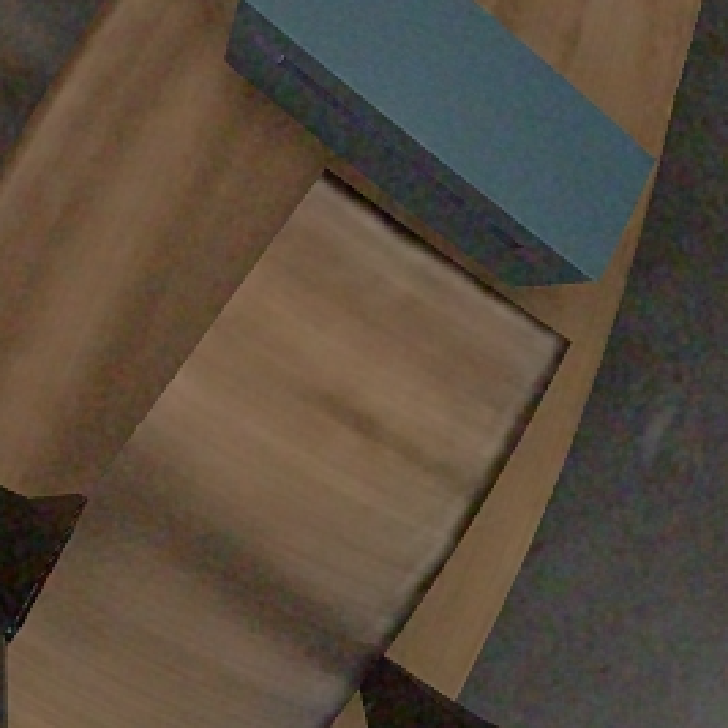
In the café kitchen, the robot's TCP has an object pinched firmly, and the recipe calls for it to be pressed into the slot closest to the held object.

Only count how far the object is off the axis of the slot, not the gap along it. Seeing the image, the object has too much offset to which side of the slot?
The right
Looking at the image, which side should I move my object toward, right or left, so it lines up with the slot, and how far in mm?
Left, 20 mm
